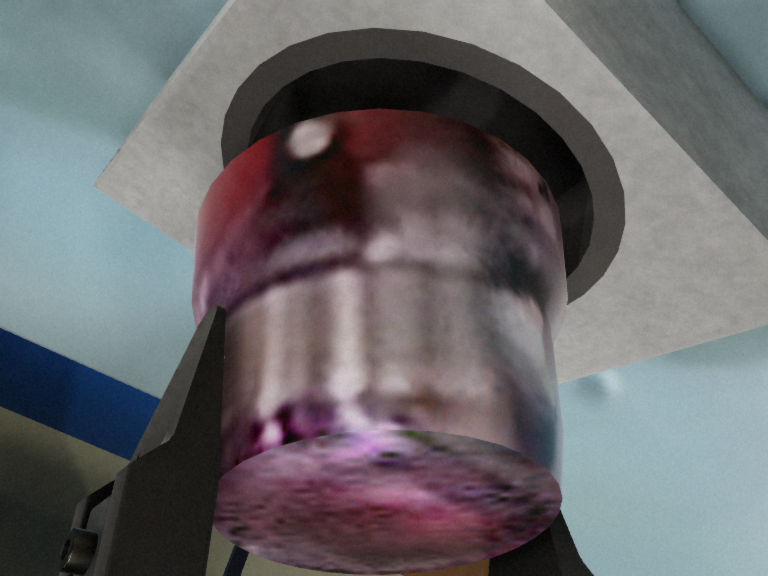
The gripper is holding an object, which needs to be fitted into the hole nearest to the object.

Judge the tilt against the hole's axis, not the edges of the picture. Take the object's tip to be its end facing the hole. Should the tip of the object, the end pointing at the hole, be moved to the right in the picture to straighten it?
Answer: Yes

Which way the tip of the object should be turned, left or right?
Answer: It should be turned to the right.

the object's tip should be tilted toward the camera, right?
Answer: yes

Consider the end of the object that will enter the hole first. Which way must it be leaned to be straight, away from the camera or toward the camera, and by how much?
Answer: Toward the camera, 7°

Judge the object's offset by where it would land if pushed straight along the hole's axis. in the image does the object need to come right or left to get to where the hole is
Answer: right

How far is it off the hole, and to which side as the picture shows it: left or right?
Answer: 3.7 mm to the left
